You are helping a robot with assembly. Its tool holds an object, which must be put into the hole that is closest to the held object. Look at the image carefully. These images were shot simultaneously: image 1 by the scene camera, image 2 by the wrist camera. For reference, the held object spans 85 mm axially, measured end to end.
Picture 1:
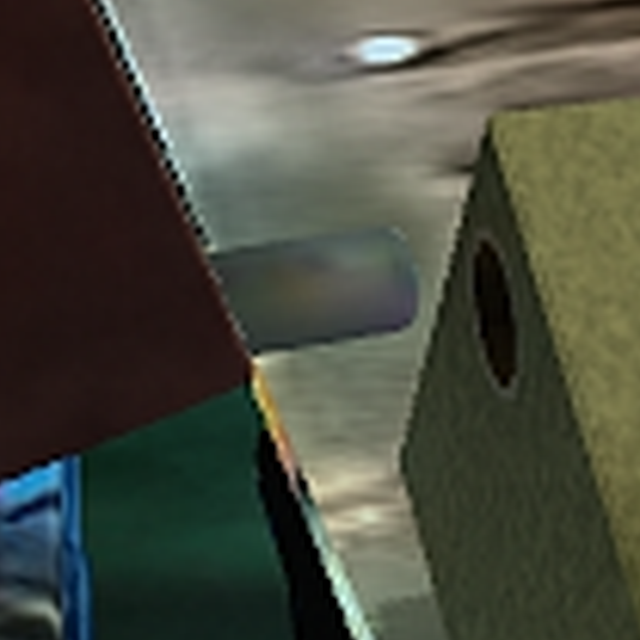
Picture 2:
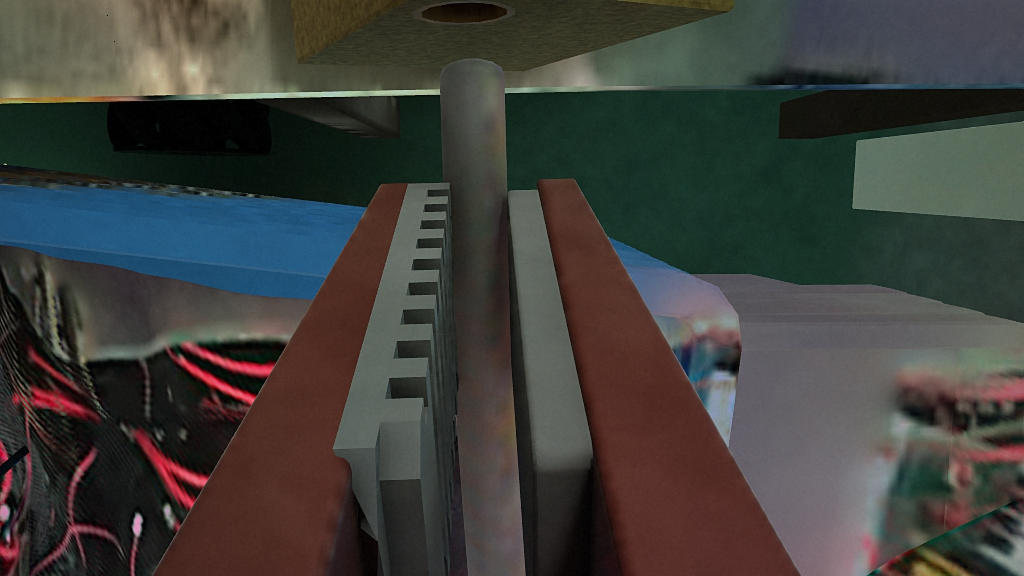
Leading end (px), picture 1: (416, 273)
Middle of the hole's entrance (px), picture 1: (494, 314)
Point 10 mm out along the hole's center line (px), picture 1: (334, 334)
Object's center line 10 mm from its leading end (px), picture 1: (251, 306)
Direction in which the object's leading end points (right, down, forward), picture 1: [0.94, -0.24, 0.25]
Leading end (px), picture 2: (470, 59)
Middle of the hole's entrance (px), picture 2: (464, 13)
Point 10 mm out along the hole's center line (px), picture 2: (471, 115)
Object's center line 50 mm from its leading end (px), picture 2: (496, 525)
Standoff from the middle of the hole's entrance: 5 mm
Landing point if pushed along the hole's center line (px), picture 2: (467, 4)
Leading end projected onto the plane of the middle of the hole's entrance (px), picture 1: (497, 263)
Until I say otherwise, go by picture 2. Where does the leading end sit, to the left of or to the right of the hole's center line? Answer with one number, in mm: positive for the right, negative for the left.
0
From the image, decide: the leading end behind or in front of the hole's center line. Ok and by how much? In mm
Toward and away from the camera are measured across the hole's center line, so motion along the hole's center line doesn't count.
In front, 4 mm
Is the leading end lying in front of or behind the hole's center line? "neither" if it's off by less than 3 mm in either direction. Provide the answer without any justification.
In front
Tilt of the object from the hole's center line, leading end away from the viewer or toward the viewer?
Toward
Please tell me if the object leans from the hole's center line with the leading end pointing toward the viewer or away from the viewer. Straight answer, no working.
Toward
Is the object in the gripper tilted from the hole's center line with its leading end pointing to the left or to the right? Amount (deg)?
0°
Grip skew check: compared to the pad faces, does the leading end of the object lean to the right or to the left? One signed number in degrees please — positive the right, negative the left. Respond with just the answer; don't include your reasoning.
-1
